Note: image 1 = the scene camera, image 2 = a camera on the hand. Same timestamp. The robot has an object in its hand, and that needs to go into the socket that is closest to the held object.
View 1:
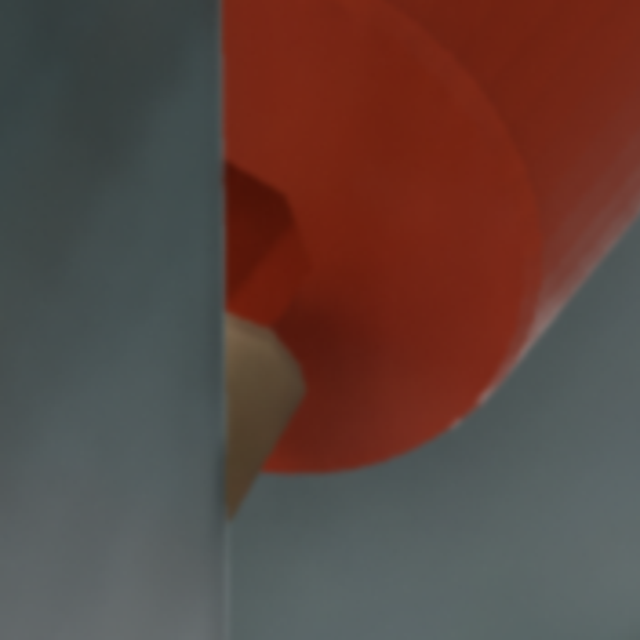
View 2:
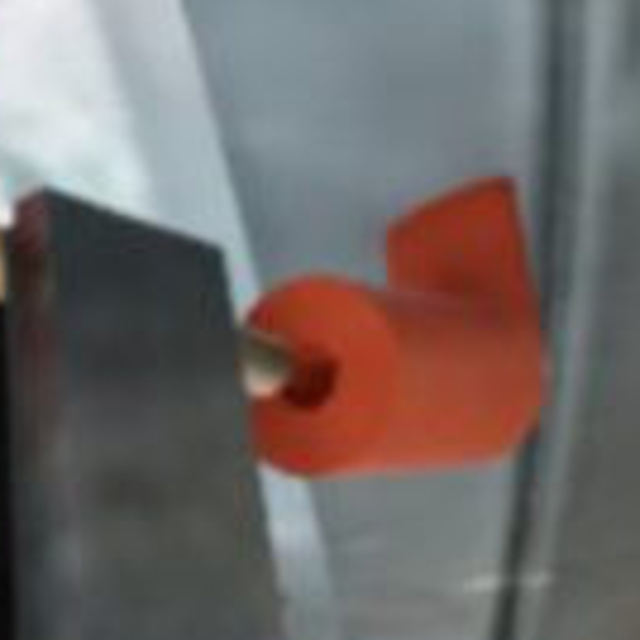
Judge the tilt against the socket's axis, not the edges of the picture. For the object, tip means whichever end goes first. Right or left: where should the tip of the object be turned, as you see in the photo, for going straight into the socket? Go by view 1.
right
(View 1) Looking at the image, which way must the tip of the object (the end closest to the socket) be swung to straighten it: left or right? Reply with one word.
right
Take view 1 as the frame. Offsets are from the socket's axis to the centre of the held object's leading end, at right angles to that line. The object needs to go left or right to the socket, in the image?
Left
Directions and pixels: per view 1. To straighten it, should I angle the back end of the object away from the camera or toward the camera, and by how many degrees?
Toward the camera, 10 degrees
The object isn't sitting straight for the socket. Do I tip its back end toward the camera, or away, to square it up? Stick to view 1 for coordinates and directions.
Toward
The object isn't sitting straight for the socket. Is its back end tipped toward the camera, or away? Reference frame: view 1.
Away
